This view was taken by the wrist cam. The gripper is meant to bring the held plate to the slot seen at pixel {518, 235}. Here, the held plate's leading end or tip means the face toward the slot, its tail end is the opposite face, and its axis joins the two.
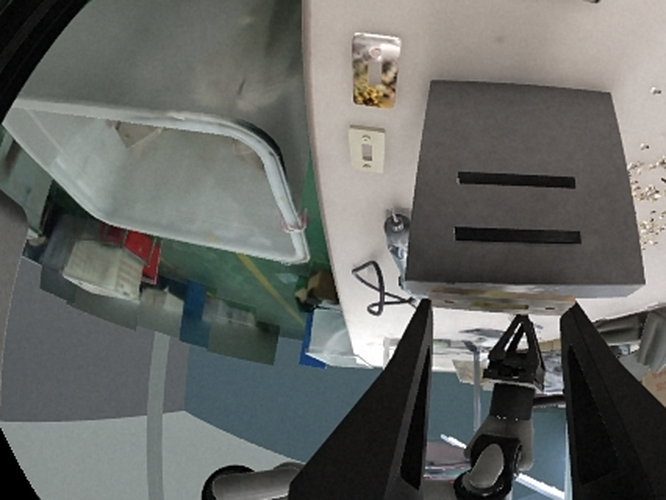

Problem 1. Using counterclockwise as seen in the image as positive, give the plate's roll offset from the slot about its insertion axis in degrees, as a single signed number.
-3

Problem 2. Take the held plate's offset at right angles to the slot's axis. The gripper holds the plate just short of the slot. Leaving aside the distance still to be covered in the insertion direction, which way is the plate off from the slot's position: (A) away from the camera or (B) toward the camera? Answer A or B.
B

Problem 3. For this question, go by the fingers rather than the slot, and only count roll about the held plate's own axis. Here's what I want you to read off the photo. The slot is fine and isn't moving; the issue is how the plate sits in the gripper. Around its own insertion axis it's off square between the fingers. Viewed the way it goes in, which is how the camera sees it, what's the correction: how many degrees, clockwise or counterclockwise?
4 degrees counterclockwise
